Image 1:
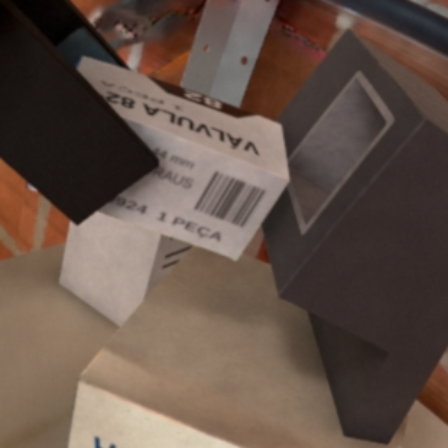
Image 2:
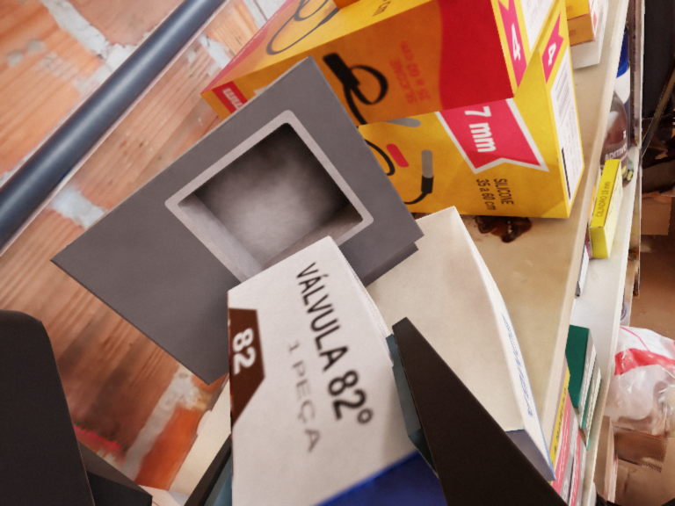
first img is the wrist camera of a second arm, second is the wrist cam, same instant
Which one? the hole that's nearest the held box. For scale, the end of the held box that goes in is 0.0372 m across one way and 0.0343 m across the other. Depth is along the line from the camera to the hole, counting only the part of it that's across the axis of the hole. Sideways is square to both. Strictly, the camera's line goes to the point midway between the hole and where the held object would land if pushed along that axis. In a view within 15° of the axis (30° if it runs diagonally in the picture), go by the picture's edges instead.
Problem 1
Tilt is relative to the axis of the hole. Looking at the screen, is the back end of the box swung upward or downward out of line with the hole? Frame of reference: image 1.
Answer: downward
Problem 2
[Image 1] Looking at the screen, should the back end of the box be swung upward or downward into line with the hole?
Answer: upward
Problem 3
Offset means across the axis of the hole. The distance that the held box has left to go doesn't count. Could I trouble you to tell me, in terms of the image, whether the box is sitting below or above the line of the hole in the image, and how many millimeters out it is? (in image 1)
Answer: Below, 23.5 mm
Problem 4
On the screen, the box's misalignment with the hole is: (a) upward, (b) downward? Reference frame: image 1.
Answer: (b) downward
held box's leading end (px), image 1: x=260, y=191
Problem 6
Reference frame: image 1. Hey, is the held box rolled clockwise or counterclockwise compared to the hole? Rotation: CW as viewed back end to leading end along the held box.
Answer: clockwise
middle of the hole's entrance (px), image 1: x=332, y=147
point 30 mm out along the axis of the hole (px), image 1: x=248, y=99
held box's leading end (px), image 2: x=306, y=298
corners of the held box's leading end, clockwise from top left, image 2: x=226, y=290, x=332, y=230, x=376, y=306, x=283, y=357
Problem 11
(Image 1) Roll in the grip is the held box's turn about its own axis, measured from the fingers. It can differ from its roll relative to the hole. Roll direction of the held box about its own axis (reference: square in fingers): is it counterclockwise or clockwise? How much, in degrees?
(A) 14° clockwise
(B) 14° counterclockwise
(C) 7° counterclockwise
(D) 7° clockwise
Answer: D
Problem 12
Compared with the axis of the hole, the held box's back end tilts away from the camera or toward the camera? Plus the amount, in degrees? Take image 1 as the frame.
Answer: away, 1°
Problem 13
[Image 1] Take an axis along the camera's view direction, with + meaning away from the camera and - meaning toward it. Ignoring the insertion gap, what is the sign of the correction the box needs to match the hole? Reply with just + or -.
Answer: -
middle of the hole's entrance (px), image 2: x=275, y=212
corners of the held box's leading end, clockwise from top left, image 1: x=282, y=124, x=292, y=182, x=237, y=262, x=233, y=198
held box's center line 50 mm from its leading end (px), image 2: x=344, y=434
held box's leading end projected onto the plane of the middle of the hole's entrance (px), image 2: x=304, y=289
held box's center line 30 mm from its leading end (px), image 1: x=174, y=158
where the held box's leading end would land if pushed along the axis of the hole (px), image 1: x=276, y=199
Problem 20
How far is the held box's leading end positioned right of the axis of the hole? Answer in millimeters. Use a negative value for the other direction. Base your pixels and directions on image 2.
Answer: 5.2
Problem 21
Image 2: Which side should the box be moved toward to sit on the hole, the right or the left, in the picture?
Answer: left
